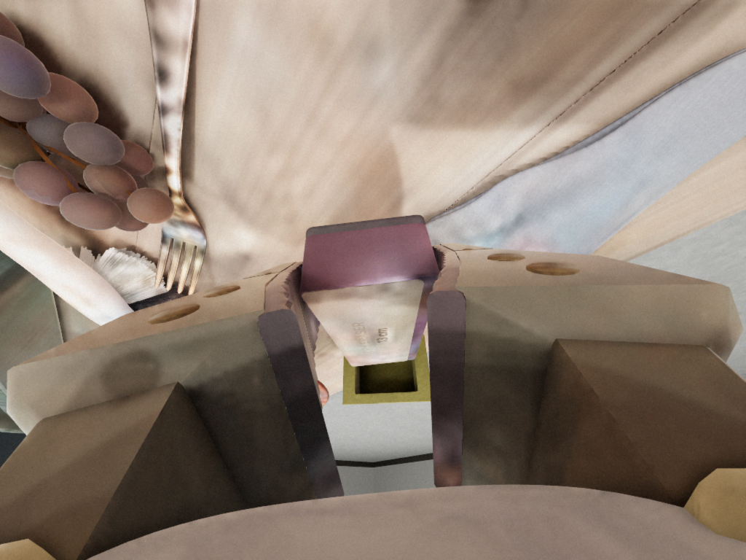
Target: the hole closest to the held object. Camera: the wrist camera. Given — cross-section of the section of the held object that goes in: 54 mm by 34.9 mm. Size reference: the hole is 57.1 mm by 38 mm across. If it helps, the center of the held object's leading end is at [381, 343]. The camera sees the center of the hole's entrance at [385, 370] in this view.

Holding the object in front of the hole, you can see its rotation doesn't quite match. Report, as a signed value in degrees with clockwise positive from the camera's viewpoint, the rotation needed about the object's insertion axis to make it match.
+3 degrees

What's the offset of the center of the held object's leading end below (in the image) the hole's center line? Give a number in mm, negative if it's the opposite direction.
-20.2

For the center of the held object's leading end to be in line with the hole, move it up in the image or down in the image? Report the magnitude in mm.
down, 20.2 mm

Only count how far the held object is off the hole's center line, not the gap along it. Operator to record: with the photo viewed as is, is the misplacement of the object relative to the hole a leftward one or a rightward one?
Leftward

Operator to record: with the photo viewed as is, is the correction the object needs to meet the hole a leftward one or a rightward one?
Rightward

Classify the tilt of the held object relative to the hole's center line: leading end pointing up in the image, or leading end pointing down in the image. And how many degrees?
down, 6°

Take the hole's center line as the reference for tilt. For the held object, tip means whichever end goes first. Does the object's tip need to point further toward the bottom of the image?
No
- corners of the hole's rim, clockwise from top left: [354, 351], [413, 348], [418, 391], [355, 394]
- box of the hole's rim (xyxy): [354, 348, 418, 394]
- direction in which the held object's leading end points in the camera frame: [0.07, 0.53, 0.84]
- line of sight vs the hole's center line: 5°

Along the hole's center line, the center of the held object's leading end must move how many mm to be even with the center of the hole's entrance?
Unclear when looking along the axis: probably 18 to 42 mm. A look from the side would help.
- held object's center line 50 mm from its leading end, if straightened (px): [377, 329]
